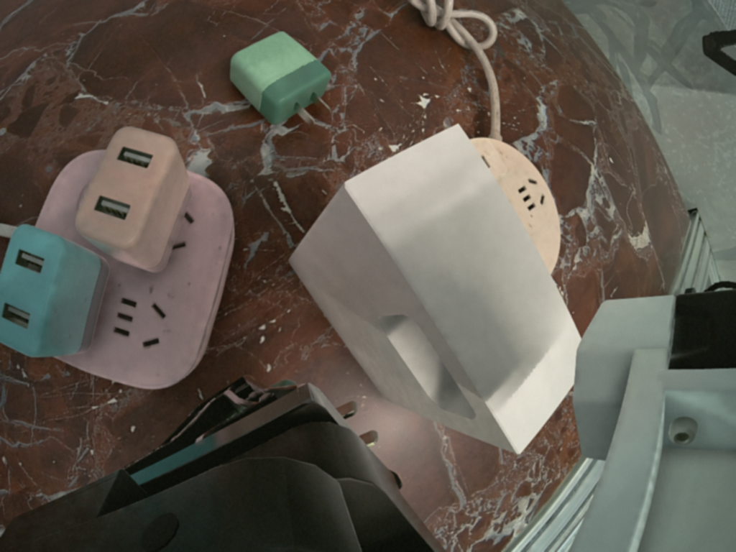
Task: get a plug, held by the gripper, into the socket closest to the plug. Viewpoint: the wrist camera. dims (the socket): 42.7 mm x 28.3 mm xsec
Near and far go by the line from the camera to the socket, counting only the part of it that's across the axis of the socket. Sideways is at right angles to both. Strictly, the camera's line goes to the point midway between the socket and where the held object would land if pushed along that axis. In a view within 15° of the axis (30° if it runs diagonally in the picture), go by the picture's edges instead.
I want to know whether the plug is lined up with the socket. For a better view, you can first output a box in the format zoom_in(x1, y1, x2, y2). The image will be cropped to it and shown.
zoom_in(350, 260, 570, 480)
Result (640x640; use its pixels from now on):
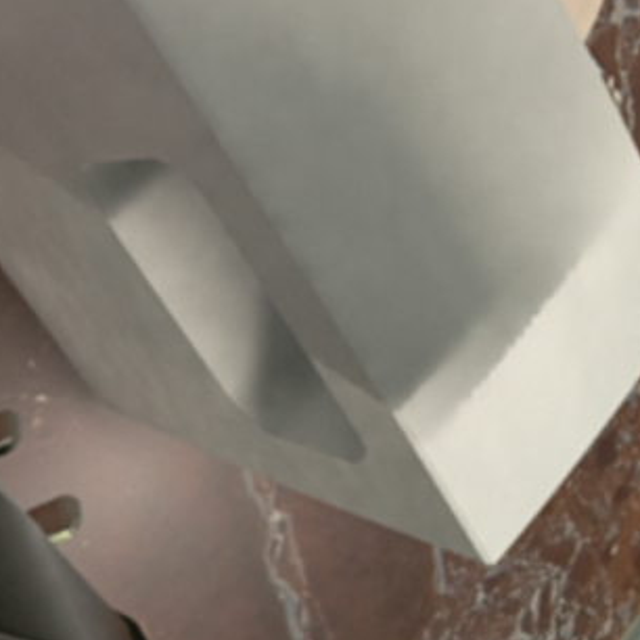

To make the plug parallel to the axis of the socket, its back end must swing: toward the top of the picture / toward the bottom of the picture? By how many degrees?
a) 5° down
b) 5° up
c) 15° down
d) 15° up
c

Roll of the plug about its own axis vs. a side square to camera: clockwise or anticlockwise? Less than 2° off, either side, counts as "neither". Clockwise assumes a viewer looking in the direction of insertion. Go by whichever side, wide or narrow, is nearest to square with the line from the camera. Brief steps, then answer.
Across its leading end, its midline runs from (16, 419) to (82, 514)
Square to the camera, that would run from (21, 407) to (80, 529)
So it's rolled about 33° clockwise
Answer: clockwise

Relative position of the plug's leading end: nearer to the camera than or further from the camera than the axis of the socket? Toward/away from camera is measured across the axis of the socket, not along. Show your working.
Leading end at (50, 468), socket at (220, 314)
Gap along the axis ≈ 25.8 mm
Pushed straight in, it lands at (229, 313)
Its miss has a component of 7.9 px nearer to the camera
Scale that way ≈ 2.99 px/mm
Offset = 7.9 / 2.99 = 2.6 mm
Answer: nearer

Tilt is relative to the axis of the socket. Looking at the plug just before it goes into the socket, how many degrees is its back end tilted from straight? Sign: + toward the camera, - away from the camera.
-22°

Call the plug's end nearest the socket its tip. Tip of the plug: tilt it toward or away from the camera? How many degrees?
Away, 22°

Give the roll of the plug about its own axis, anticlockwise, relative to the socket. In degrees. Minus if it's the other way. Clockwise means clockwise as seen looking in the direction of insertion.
-8

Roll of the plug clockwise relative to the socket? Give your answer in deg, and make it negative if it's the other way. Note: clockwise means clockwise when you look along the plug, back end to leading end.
8
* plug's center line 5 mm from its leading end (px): (8, 487)
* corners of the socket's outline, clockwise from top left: (68, 165), (176, 155), (384, 473), (250, 427)
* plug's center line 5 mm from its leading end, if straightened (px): (13, 499)
